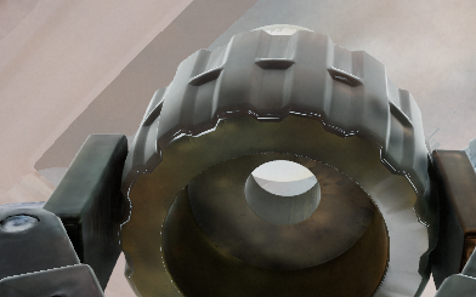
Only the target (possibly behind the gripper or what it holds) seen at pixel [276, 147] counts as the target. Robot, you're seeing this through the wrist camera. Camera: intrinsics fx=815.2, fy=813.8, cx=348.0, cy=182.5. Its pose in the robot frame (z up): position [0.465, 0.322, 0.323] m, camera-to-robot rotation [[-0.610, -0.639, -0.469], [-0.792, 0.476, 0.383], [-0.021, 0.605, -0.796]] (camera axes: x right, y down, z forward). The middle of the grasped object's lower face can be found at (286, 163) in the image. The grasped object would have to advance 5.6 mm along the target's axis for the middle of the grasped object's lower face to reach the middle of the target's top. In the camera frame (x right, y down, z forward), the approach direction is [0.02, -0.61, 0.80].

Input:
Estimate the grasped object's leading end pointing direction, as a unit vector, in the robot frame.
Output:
[-0.07, 0.08, -0.99]
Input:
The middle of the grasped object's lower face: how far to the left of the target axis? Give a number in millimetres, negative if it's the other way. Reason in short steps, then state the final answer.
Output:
Leading end at (286, 163), target at (276, 147)
Gap along the axis ≈ 5.6 mm
Pushed straight on, it lands at (288, 148)
Its miss has a component of 11.9 px to the right
Scale that way ≈ 4.62 px/mm
Offset = 11.9 / 4.62 = 2.6 mm
=> -2.6
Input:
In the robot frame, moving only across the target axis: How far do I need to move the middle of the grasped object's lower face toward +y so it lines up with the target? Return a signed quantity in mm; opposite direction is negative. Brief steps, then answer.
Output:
Move to the right ≈ -2.6 mm, along [-0.74, -0.68, 0.00]
Move away from the viewer ≈ 0.2 mm, along [-0.68, 0.74, 0.00]
y: -2.6 × -0.68 + 0.2 × 0.74 = 1.9 mm
=> 1.9
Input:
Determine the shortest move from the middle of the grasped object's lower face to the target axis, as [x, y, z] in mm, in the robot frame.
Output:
[1.8, 1.9, 0.0]
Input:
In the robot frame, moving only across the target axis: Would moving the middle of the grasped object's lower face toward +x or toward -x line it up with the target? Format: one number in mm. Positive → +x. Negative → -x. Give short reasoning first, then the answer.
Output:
Move to the right ≈ -2.6 mm, along [-0.74, -0.68, 0.00]
Move away from the viewer ≈ 0.2 mm, along [-0.68, 0.74, 0.00]
x: -2.6 × -0.74 + 0.2 × -0.68 = 1.8 mm
=> 1.8
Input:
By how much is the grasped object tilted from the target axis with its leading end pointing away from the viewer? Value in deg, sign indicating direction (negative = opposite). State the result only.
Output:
6
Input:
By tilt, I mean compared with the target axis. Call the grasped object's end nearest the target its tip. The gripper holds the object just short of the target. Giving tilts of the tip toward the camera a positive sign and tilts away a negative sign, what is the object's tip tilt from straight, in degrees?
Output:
-6°
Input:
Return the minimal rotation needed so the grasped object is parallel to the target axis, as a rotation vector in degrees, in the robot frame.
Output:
[-5, -4, 0]
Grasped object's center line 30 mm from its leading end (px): (276, 246)
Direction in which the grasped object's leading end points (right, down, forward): [0.00, -0.52, 0.85]
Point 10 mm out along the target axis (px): (272, 174)
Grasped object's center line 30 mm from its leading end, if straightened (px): (272, 259)
